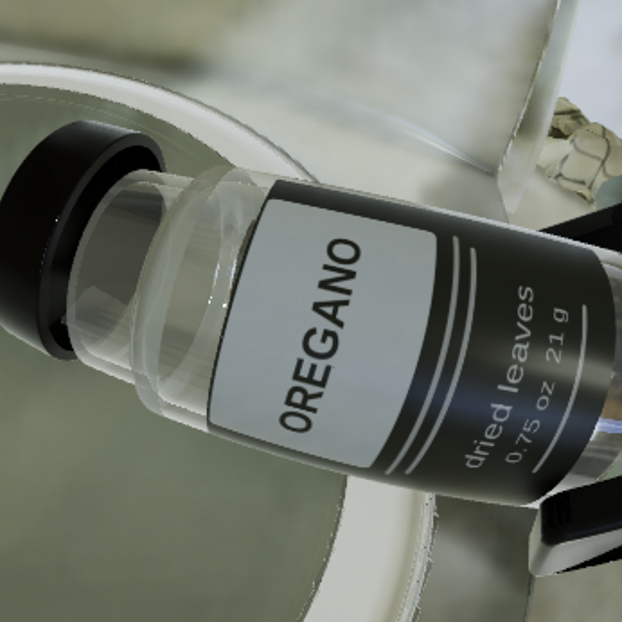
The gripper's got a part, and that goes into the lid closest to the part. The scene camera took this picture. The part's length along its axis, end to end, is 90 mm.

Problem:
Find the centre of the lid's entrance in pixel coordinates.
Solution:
x=114, y=251
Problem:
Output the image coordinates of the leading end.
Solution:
x=129, y=271
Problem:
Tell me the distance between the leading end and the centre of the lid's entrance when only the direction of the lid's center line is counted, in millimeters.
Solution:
3.9
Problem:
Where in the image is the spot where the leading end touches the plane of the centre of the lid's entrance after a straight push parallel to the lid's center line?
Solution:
x=111, y=264
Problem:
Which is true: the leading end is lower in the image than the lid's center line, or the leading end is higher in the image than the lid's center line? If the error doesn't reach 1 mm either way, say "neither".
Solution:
lower
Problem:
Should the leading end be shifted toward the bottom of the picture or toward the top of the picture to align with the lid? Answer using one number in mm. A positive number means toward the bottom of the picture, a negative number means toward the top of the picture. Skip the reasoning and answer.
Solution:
-2.3
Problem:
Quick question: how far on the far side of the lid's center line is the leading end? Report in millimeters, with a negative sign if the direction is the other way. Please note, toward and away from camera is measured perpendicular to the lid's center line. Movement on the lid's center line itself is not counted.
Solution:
+0.8
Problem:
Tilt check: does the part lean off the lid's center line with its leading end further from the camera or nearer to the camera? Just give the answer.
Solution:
further
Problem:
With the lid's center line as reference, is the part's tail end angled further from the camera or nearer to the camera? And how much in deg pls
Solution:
5° nearer
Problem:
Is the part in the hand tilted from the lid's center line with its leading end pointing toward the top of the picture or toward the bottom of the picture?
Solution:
down
